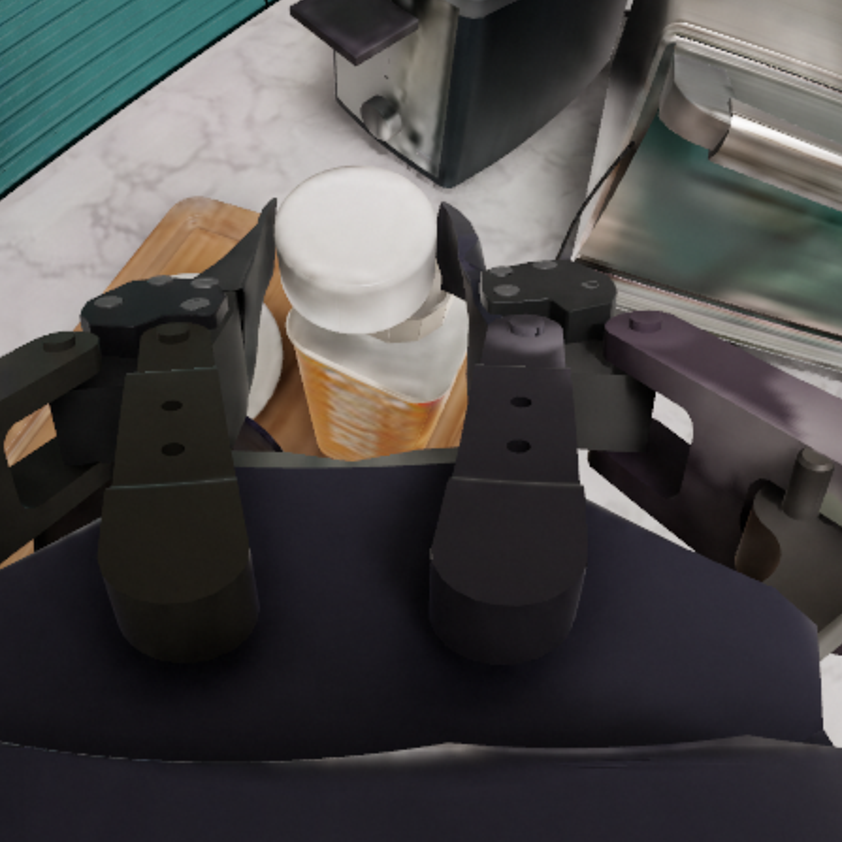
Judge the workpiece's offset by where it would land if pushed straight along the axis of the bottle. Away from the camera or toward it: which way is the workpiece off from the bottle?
toward

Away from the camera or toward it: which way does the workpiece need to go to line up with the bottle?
away

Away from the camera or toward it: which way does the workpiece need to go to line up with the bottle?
away

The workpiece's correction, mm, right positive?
12.5 mm

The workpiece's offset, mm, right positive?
-12.5 mm

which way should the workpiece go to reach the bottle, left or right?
right

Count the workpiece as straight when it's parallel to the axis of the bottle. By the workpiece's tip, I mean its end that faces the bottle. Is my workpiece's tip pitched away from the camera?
No.

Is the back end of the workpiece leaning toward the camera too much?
No

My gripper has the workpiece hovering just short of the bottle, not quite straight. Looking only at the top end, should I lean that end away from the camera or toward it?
Toward the camera.
